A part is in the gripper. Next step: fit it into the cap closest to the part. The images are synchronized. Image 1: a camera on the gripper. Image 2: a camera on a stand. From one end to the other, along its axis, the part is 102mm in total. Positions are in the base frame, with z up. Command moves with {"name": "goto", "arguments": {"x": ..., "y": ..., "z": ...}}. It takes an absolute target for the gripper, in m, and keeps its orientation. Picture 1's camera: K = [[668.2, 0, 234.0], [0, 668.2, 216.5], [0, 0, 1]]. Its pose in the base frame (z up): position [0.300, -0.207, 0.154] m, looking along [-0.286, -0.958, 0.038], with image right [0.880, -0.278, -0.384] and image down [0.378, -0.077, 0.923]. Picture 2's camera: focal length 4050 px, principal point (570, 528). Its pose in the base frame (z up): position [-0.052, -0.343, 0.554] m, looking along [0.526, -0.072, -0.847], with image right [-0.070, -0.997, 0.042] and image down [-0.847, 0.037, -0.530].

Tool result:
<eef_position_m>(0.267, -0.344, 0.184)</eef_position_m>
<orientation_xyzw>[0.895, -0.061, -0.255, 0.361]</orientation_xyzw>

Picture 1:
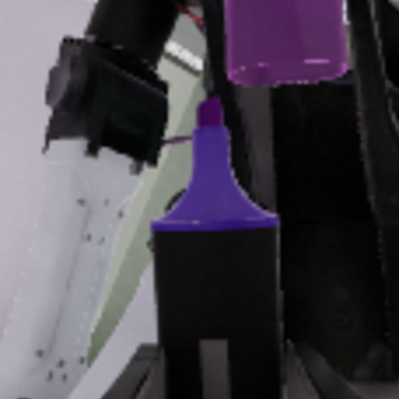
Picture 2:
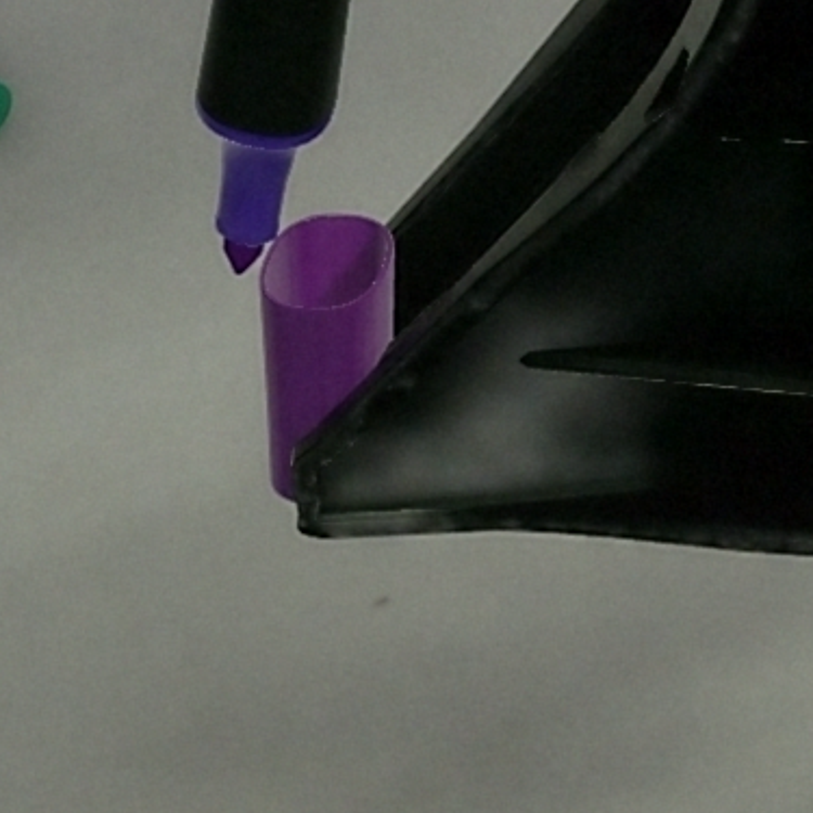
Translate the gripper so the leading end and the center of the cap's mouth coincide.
{"name": "goto", "arguments": {"x": 0.278, "y": -0.355, "z": 0.172}}

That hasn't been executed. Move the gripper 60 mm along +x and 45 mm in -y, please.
{"name": "goto", "arguments": {"x": 0.327, "y": -0.389, "z": 0.184}}
